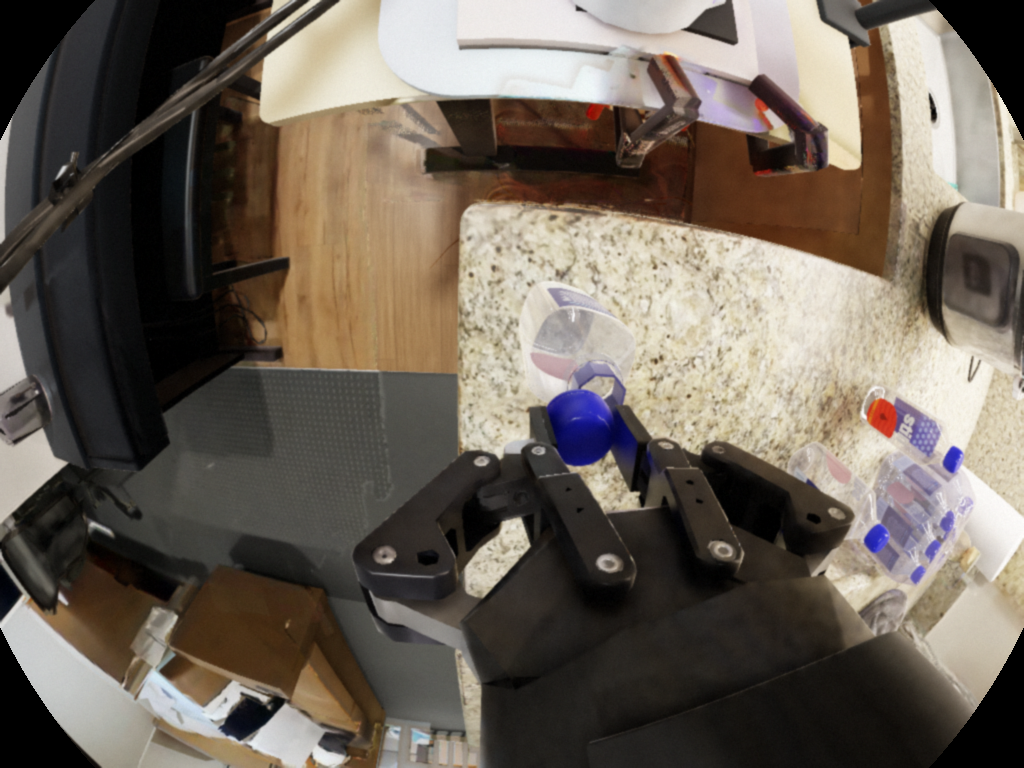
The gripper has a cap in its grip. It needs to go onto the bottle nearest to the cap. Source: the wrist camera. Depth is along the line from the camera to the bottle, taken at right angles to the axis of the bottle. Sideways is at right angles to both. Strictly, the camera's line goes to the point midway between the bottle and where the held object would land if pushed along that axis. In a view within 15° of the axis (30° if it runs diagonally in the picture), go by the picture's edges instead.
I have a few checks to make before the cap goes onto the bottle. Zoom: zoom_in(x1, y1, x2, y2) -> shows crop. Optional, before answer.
zoom_in(440, 290, 630, 480)
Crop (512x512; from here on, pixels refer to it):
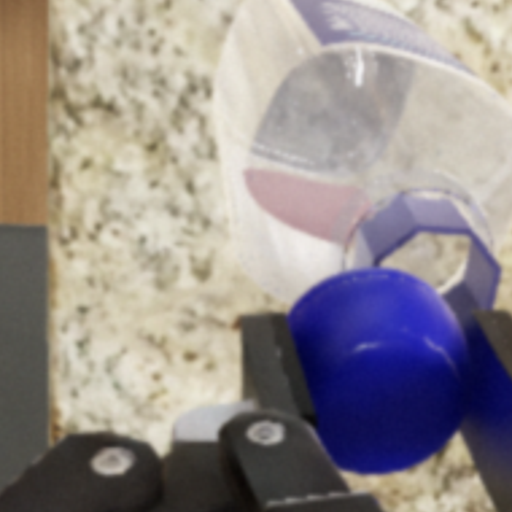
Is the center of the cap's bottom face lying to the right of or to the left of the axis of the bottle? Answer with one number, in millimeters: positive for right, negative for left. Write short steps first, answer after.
Leading end at (365,342), bottle at (434,289)
Gap along the axis ≈ 14.2 mm
Pushed straight on, it lands at (352,307)
Its miss has a component of 82.2 px left
Scale that way ≈ 5.43 px/mm
Offset = 82.2 / 5.43 = 15.1 mm
=> -15.1
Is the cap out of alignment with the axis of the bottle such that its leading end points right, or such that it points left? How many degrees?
2° right
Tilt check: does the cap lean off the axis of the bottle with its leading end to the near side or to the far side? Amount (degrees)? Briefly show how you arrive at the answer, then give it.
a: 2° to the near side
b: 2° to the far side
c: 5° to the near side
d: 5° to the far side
If it were straight, the cap would be seen about 29° from end-on
It's seen about 34° from end-on
Its tail end leans 34 - 29 = 5° to the far side, so its leading end points to the near side
=> c
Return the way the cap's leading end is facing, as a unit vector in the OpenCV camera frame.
[-0.02, -0.46, 0.89]
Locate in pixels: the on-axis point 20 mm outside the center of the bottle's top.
(461,338)
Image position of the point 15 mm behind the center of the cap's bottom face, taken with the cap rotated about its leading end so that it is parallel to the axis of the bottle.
(380,386)
